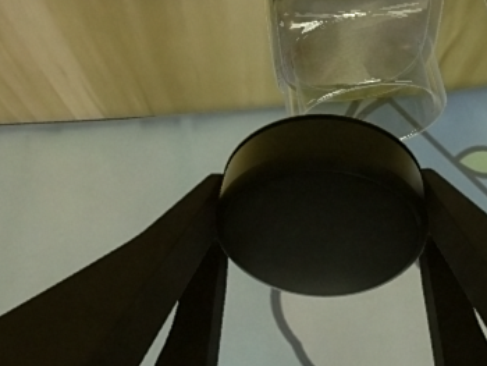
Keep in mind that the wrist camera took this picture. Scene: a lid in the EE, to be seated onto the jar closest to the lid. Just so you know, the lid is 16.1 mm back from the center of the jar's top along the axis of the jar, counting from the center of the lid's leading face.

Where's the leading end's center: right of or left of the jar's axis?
Left
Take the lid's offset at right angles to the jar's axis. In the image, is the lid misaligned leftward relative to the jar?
Yes
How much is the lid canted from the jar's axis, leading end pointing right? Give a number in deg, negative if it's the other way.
+6
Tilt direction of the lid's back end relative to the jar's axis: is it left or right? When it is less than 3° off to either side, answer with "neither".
Left
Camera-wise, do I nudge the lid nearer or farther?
farther
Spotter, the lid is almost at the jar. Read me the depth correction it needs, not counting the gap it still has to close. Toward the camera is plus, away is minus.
-2.3 mm
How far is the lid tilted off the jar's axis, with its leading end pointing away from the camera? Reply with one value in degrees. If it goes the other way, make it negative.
+29
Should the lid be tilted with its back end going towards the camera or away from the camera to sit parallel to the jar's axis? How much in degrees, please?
Away, 29°
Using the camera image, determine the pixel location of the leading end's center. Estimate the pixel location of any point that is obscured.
[323, 194]
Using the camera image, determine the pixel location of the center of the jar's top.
[369, 121]
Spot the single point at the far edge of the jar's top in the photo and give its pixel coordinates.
[371, 151]
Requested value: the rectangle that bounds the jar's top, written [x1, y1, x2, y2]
[288, 79, 447, 154]
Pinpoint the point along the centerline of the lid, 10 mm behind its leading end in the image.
[321, 228]
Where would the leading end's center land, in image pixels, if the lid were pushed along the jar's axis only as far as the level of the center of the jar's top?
[313, 127]
